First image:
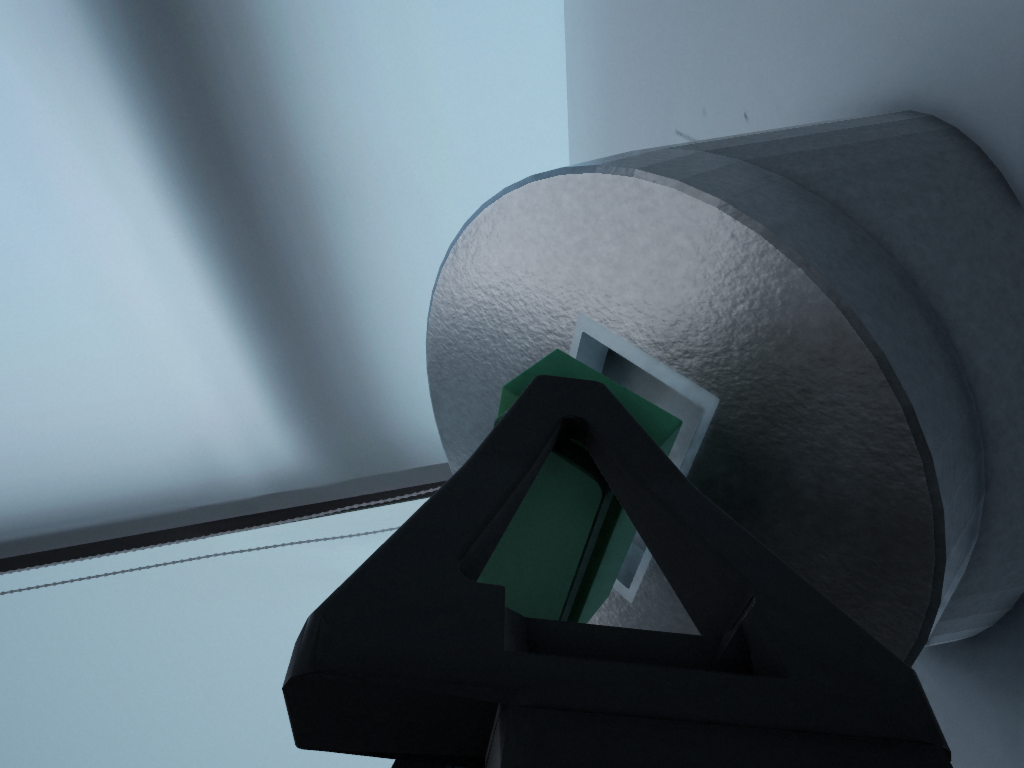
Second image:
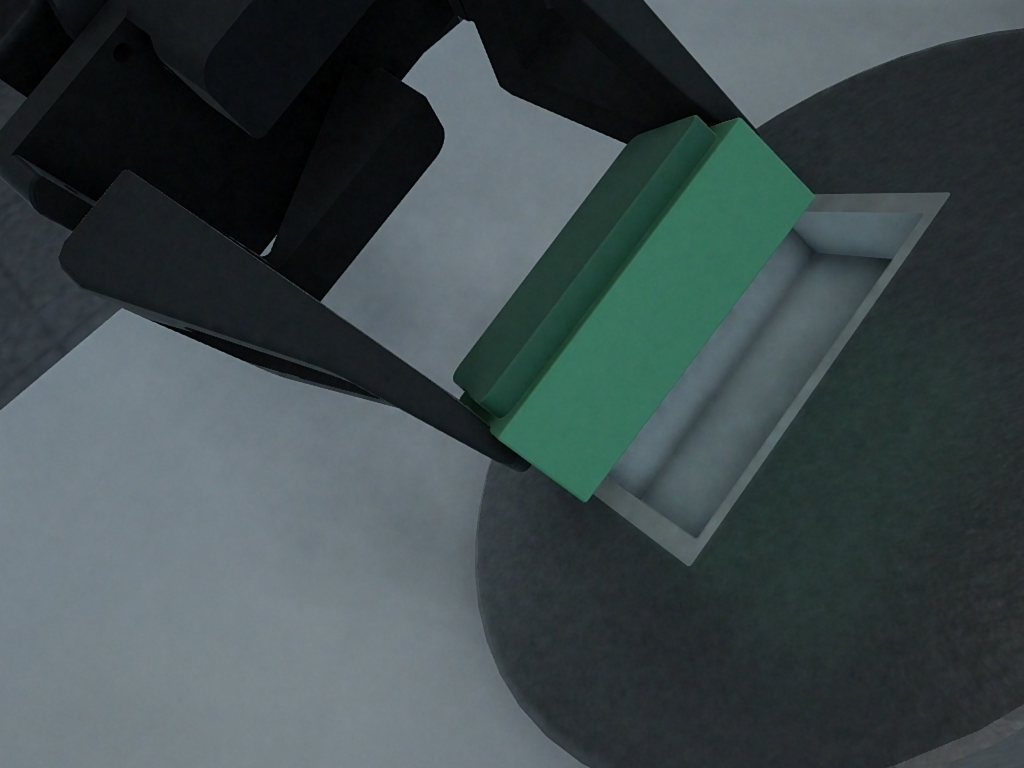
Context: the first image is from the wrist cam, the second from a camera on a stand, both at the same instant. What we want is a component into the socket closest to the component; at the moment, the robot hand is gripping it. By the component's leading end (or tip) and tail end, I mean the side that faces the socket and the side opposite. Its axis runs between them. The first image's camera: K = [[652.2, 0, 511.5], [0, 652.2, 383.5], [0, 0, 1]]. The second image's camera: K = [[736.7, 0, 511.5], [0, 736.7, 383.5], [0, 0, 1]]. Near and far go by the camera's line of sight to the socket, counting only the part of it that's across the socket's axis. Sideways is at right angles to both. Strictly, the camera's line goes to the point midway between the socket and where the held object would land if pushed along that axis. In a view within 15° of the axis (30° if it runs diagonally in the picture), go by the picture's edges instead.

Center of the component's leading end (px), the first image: [585, 483]
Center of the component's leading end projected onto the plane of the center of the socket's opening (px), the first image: [623, 455]
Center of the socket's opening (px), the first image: [607, 469]
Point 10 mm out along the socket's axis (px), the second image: [710, 324]
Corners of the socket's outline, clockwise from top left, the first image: [582, 330], [704, 408], [628, 589], [538, 511]

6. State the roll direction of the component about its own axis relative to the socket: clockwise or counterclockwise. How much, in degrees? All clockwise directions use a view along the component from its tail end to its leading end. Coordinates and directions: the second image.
Clockwise, 1°

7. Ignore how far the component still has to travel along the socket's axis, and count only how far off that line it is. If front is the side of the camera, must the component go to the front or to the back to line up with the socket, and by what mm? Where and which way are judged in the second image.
To the front, 1.1 mm.

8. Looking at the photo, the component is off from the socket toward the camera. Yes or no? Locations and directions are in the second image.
No
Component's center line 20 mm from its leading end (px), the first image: [535, 531]
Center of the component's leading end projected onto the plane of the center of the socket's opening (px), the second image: [709, 383]
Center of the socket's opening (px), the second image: [742, 354]

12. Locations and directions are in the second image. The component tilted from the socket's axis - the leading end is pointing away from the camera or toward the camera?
Toward
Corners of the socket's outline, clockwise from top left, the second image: [778, 211], [924, 213], [696, 539], [595, 469]
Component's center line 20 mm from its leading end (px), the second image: [580, 270]
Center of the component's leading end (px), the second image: [658, 338]

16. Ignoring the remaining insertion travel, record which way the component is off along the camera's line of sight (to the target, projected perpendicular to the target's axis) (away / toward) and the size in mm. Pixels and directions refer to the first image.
Toward, 8.3 mm

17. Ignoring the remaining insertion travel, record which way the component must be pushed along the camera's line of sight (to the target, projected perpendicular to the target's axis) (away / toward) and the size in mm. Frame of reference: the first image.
Away, 8.3 mm
